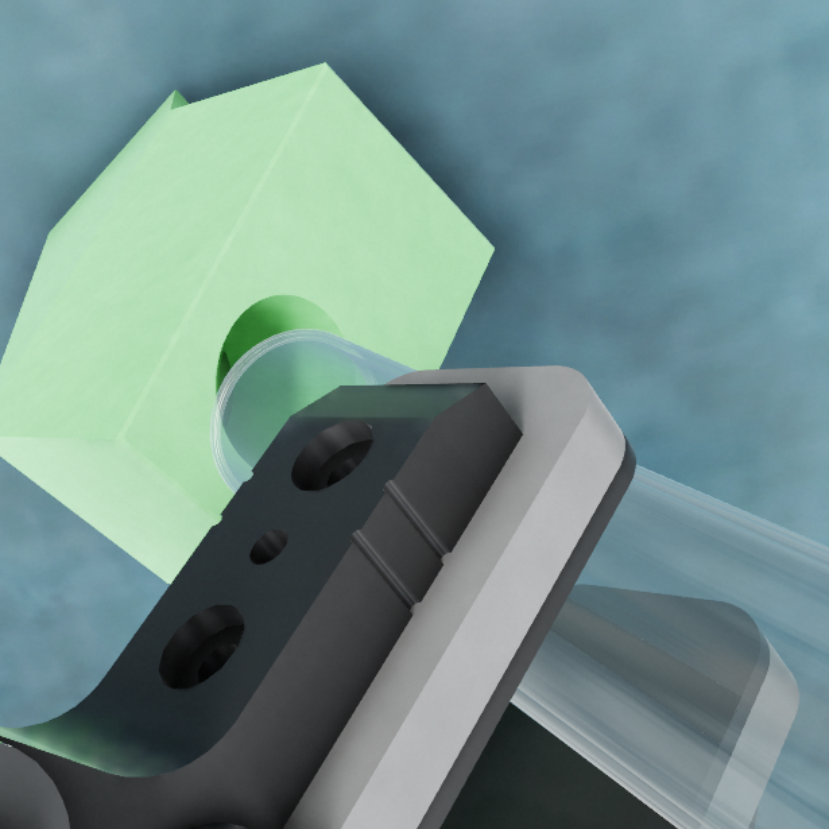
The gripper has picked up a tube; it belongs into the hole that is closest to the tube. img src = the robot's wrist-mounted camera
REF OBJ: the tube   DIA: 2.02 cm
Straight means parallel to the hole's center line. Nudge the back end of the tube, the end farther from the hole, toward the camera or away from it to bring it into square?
Away from it
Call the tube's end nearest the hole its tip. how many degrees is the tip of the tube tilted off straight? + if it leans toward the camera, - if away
-14°
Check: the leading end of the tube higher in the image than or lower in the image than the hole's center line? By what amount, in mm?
3.7 mm lower
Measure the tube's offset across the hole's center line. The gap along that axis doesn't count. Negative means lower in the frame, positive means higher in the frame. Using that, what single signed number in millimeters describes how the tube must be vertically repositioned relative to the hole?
+3.7 mm
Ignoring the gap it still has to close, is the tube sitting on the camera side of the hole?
Yes
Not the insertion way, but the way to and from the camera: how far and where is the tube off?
6.4 mm too close to the camera
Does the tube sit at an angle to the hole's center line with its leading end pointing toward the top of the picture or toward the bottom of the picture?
Up
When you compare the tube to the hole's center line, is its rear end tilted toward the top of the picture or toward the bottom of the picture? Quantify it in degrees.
15 degrees down
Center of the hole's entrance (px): [288, 386]
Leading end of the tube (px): [294, 420]
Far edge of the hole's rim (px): [355, 386]
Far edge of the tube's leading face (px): [377, 425]
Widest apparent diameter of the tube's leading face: 190 px
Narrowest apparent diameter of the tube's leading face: 163 px
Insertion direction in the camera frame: [-0.58, 0.05, 0.82]
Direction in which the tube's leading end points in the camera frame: [-0.35, -0.21, 0.92]
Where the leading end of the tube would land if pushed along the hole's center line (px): [245, 420]
